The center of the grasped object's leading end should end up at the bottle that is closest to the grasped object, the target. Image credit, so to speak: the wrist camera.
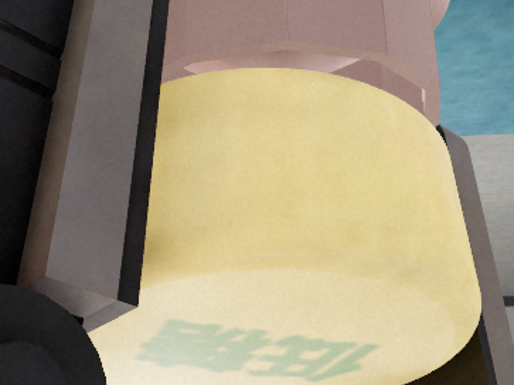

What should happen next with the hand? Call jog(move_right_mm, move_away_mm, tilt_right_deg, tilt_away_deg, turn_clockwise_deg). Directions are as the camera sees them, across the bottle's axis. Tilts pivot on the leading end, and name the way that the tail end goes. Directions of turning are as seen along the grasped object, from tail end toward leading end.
jog(2.5, -1.9, -1, 14, 0)

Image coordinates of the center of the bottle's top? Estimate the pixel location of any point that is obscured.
(273, 126)

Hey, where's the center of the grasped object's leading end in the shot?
(251, 199)

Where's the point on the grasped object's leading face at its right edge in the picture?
(446, 188)

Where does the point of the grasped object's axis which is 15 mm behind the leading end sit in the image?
(258, 334)

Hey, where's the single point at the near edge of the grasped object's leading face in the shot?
(242, 65)

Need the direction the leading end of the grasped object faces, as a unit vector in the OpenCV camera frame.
[-0.02, -0.84, 0.55]

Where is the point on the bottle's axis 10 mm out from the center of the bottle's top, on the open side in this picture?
(277, 217)

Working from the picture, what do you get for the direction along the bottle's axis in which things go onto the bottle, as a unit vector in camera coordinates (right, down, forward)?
[-0.02, -0.95, 0.32]

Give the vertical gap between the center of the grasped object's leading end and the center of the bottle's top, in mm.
7.4 mm

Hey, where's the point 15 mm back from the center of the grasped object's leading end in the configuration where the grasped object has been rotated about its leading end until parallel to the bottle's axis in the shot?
(255, 344)

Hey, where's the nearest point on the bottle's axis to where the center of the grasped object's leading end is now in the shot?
(276, 192)

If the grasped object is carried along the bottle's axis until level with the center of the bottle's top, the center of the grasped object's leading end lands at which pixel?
(250, 134)

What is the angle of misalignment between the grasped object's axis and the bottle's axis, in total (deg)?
14 degrees
